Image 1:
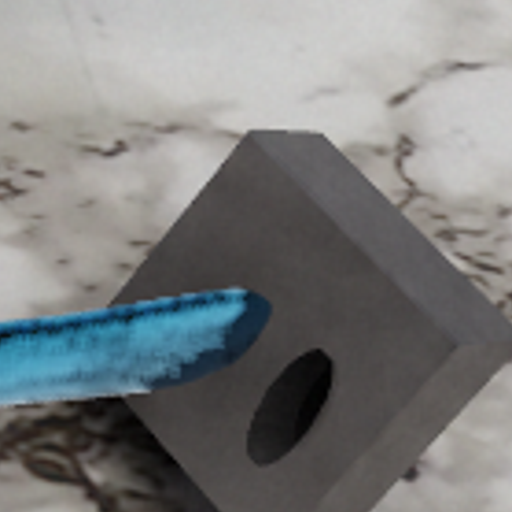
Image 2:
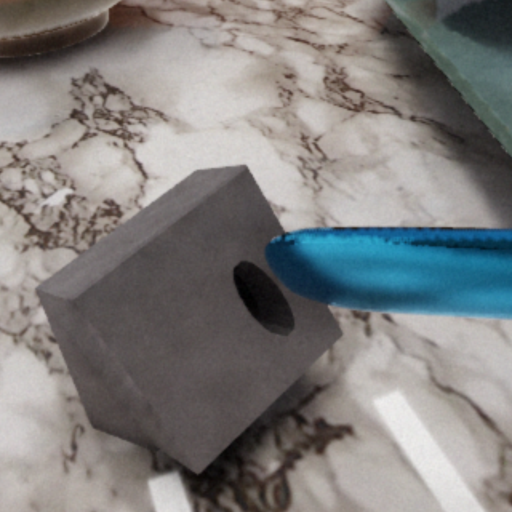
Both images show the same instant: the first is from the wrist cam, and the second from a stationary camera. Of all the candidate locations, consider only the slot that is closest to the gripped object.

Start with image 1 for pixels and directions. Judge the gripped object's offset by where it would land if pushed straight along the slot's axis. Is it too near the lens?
Yes
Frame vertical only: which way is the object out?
Toward the top
